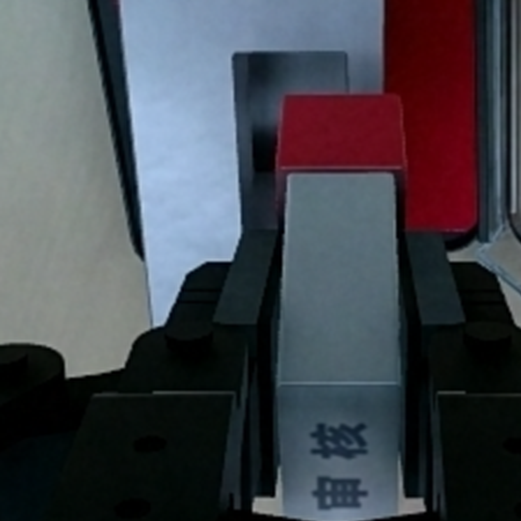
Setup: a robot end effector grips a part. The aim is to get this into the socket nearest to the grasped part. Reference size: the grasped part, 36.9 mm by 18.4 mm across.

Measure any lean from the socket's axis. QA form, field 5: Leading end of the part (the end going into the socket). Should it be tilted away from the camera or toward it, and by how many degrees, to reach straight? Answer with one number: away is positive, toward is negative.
5.9°
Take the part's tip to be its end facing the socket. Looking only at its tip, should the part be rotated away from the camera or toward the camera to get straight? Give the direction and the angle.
Away from the camera, 5.9°
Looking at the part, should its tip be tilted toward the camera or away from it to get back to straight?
away
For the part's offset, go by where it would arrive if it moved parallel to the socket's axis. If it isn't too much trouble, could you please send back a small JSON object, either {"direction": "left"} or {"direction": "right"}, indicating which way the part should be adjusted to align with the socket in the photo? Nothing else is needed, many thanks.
{"direction": "left"}
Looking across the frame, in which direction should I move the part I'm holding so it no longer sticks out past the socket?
To the left.
